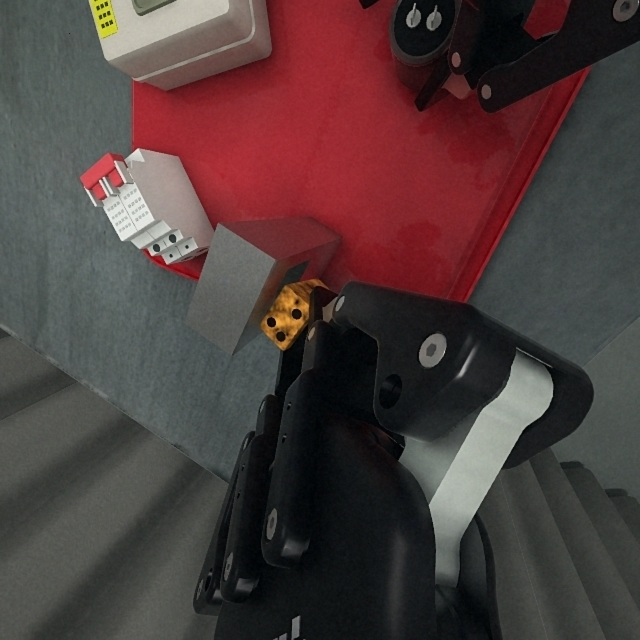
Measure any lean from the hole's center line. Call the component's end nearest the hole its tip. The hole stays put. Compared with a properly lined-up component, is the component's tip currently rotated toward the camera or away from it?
The tip is rotated 7° away from the camera.

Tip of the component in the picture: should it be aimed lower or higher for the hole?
lower

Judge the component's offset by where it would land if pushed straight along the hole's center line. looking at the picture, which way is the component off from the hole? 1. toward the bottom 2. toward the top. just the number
1

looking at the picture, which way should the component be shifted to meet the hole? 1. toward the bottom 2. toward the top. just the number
2

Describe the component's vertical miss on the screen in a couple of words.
Too far down
